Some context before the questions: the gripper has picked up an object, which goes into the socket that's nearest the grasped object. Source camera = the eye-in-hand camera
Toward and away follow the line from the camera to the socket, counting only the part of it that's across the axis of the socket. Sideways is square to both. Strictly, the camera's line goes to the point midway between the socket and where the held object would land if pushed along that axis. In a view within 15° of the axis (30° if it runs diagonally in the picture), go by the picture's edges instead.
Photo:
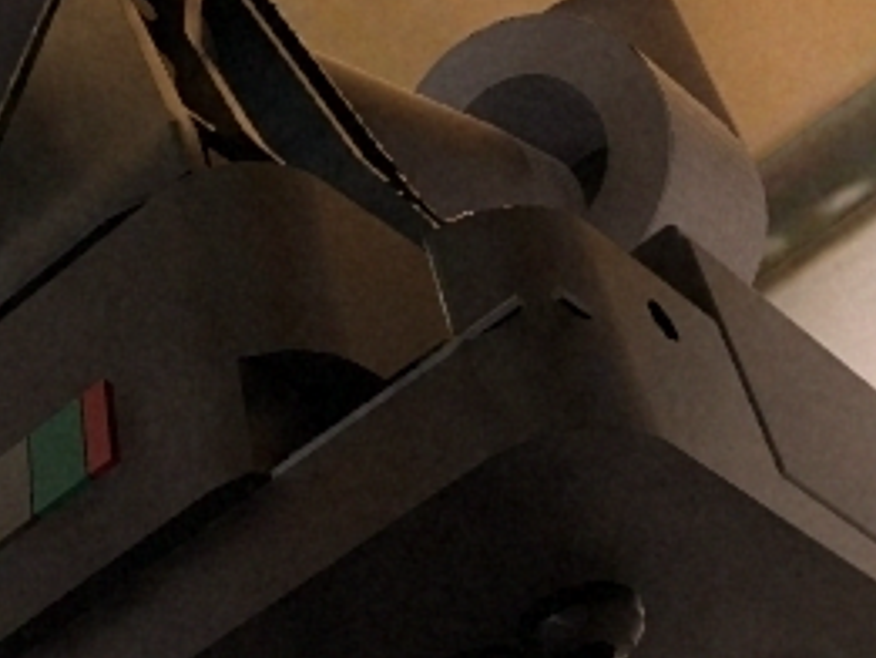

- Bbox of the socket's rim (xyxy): [441, 73, 607, 250]
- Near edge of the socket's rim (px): (594, 201)
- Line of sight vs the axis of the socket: 29°
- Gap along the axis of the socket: 1.6 mm
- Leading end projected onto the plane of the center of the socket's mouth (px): (526, 224)
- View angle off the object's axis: 29°
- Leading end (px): (521, 221)
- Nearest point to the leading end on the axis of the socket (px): (518, 158)

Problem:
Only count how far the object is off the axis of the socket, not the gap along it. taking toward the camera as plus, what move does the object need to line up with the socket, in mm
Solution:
-5.3 mm

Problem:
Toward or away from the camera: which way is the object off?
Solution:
Toward the camera
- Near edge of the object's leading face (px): (578, 254)

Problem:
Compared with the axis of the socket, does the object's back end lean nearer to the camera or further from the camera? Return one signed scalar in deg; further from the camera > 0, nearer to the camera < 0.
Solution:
1
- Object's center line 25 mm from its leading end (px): (427, 190)
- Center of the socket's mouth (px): (522, 161)

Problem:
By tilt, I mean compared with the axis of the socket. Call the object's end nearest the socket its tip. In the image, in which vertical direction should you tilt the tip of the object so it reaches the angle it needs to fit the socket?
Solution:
Down
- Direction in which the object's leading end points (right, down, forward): [0.48, 0.15, 0.86]
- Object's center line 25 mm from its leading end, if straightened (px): (437, 177)
